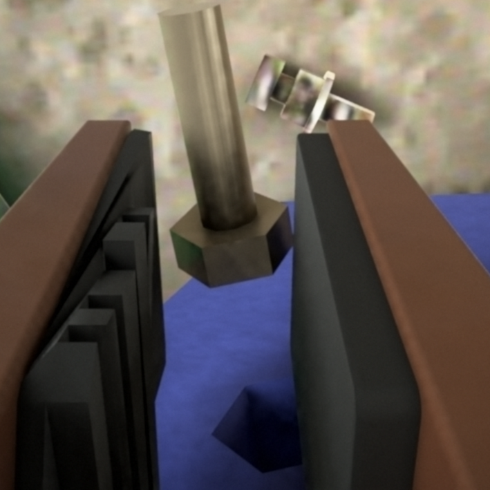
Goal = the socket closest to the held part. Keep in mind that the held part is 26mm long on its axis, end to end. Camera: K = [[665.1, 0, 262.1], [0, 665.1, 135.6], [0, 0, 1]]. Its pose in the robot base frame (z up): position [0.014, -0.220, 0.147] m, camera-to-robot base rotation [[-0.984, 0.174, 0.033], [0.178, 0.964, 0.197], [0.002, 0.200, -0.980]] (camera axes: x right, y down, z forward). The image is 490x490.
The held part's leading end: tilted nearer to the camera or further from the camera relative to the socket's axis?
Further
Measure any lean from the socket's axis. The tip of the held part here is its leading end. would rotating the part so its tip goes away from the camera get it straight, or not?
no
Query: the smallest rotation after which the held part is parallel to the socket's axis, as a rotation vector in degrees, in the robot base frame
[8, 0, 1]
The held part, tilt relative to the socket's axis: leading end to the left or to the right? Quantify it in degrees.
0°
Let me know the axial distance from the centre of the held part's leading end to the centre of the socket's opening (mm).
20
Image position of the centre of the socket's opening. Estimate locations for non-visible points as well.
(294, 415)
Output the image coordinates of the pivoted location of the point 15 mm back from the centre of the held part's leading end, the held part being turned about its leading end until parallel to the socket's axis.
(208, 116)
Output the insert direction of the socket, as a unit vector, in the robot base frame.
[0.00, 1.00, 0.00]
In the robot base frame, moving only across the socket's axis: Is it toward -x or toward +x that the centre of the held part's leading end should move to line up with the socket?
-x
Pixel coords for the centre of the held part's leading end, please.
(236, 255)
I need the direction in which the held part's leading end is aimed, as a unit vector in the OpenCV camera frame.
[0.16, 0.93, 0.33]
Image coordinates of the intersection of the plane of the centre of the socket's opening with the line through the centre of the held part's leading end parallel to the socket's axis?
(269, 420)
